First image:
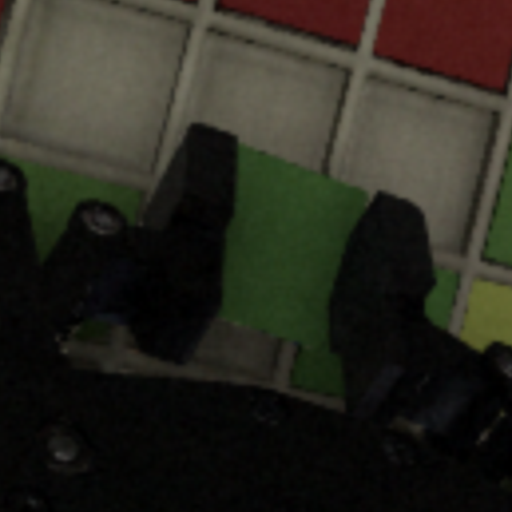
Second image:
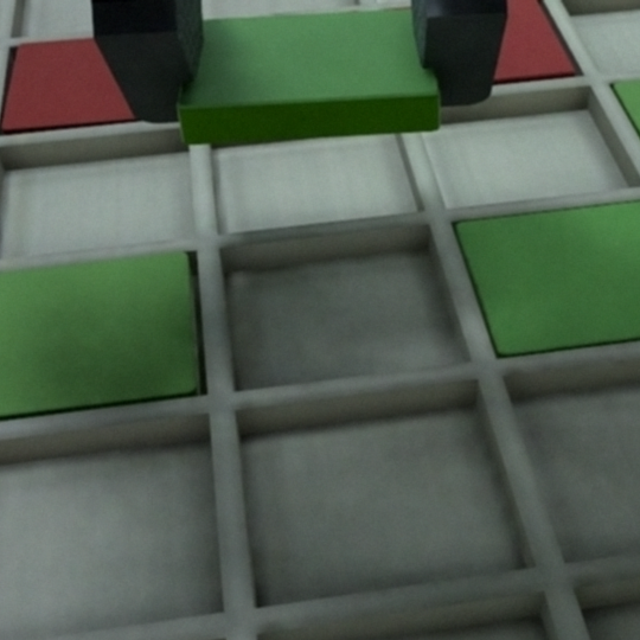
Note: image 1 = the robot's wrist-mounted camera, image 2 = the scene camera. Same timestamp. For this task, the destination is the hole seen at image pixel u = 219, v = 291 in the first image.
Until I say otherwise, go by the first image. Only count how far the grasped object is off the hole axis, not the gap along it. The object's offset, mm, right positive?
3 mm

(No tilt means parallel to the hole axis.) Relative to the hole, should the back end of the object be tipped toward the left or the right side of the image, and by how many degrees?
Toward the left side, 3 degrees

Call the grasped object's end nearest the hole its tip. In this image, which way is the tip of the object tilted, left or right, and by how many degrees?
Left, 3 degrees

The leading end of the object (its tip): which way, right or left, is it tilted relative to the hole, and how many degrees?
Left, 3°

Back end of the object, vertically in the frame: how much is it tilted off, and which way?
7°, up

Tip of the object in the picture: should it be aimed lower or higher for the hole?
higher

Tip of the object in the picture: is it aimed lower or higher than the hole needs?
lower

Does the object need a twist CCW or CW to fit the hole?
It needs a 5° twist CCW.

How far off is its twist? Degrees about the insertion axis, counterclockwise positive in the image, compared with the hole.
-5

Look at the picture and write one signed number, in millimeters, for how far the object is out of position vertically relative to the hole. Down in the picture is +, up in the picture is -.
-10 mm
